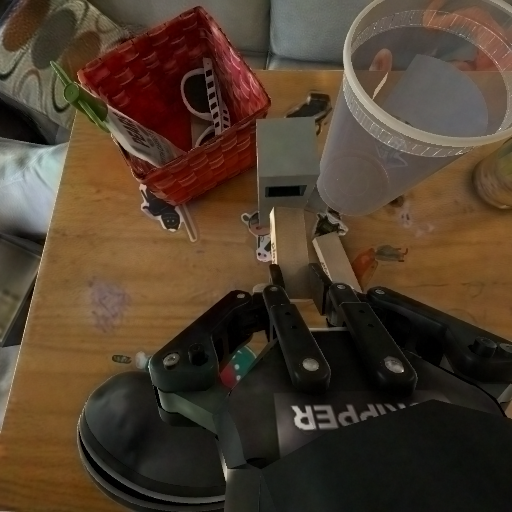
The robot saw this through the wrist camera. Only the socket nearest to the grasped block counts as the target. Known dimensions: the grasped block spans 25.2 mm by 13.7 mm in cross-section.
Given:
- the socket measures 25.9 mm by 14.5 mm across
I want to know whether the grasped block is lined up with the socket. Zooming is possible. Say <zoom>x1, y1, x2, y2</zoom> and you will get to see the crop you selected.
<zoom>180, 160, 360, 340</zoom>
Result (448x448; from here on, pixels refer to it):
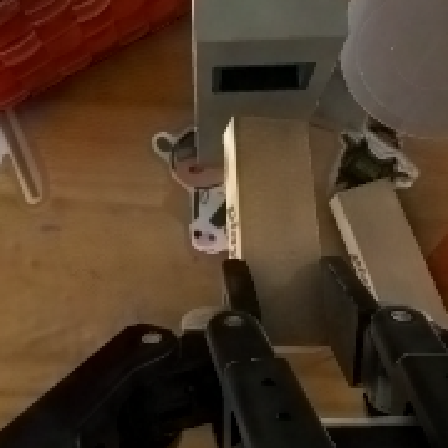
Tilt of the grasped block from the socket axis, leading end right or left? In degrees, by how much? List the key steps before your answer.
Leading end at (264, 128)
50 mm back along its center line: (274, 270)
If it were straight, that would be at (273, 275)
The difference has a component of 1.3 px right
At about 3.23 px/mm, that's 1.3 / 3.23 = 0.4 mm
Its rear end leans asin(0.4 / 50) = 0° that way
=> 0 deg
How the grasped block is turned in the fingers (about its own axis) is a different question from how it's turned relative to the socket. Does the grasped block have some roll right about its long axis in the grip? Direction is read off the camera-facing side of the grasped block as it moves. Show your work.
Across its leading end, its midline runs from (227, 125) to (299, 131)
Square in the fingers, that would run from (226, 128) to (301, 127)
So it's rolled about 10° right
=> Yes
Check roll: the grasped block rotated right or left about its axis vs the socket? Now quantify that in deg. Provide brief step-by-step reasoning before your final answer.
Across its leading end, its midline runs from (227, 125) to (299, 131)
Matched to the socket, that would run from (226, 129) to (301, 127)
So it's rolled about 12° right
=> 12 deg right
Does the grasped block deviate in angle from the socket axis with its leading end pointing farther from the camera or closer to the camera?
Farther
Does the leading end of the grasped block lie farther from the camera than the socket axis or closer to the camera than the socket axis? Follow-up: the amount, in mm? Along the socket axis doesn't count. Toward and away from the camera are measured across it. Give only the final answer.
15.4 mm farther
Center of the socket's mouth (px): (261, 78)
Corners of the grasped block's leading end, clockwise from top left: (233, 114), (306, 120), (292, 141), (222, 135)
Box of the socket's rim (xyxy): [219, 65, 307, 91]
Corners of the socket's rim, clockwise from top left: (221, 68), (307, 65), (299, 87), (219, 91)
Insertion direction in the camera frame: [-0.04, -0.98, 0.21]
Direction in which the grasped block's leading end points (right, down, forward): [-0.02, -0.94, 0.34]
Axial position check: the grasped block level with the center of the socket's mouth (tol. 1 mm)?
No
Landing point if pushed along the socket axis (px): (262, 100)
